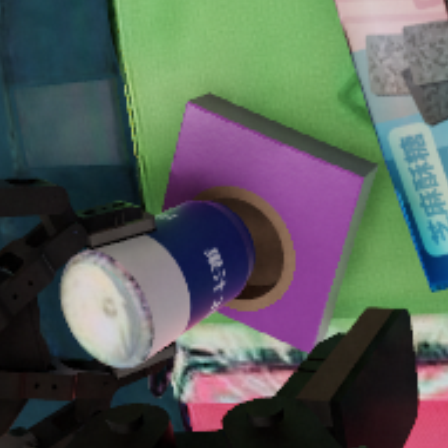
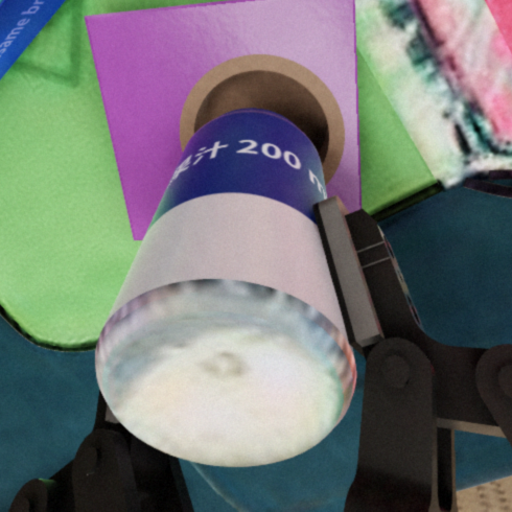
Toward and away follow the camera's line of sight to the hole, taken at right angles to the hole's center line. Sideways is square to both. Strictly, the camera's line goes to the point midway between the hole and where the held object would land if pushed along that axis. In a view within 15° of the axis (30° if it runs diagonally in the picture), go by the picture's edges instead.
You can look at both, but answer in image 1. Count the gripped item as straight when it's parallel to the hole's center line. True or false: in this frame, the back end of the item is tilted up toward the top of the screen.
True
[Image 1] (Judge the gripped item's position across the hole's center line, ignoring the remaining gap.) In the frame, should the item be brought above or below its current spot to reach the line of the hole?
Below
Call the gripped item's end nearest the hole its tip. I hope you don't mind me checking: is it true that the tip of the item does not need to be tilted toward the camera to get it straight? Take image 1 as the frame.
Yes
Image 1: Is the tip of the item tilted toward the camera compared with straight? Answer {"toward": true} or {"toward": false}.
{"toward": true}
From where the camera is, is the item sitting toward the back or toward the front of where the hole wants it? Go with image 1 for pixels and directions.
back
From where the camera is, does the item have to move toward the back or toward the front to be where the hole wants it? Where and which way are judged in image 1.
front
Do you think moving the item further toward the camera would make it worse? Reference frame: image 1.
No
